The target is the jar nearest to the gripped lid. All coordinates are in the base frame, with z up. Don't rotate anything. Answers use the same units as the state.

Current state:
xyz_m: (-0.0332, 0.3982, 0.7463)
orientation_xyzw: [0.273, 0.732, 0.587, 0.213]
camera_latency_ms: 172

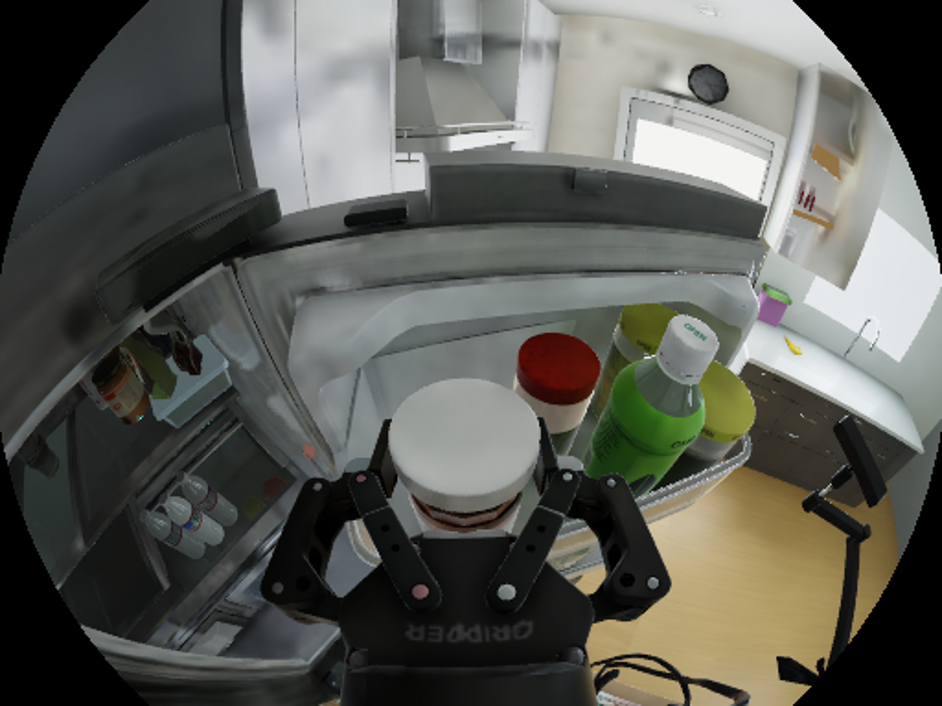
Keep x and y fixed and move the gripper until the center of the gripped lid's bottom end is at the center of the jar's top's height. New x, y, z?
(-0.0332, 0.3982, 0.7236)
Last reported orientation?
[0.273, 0.732, 0.587, 0.213]
